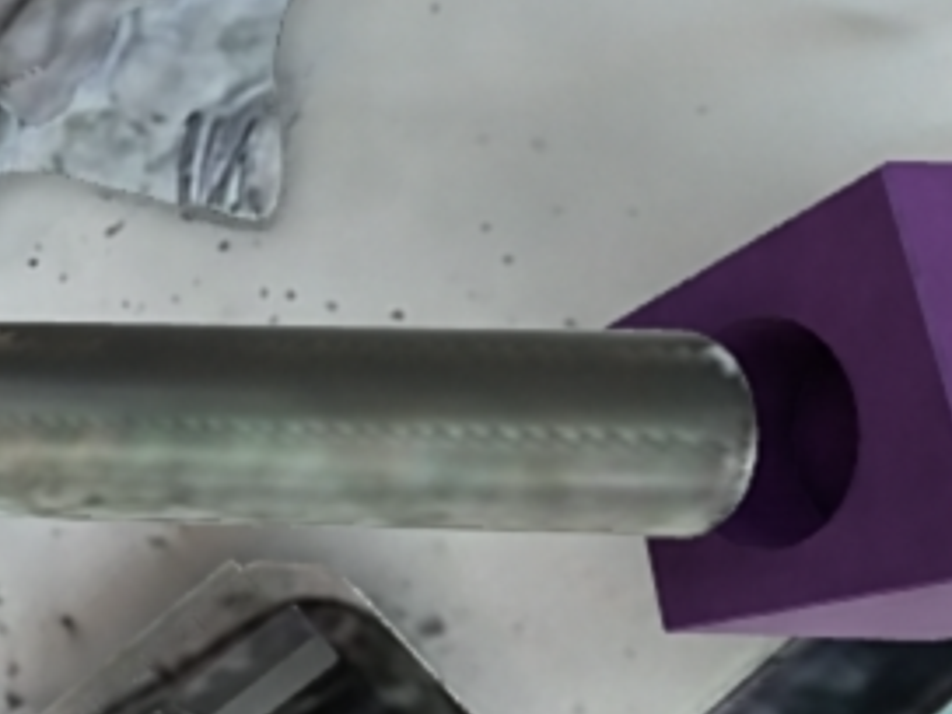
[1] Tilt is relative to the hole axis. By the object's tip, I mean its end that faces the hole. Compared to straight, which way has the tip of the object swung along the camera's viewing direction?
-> Toward the camera
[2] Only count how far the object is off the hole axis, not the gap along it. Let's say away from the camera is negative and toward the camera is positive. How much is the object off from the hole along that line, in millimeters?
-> +1.8 mm
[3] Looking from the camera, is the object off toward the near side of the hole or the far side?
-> Near side
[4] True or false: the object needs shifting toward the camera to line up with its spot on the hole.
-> False
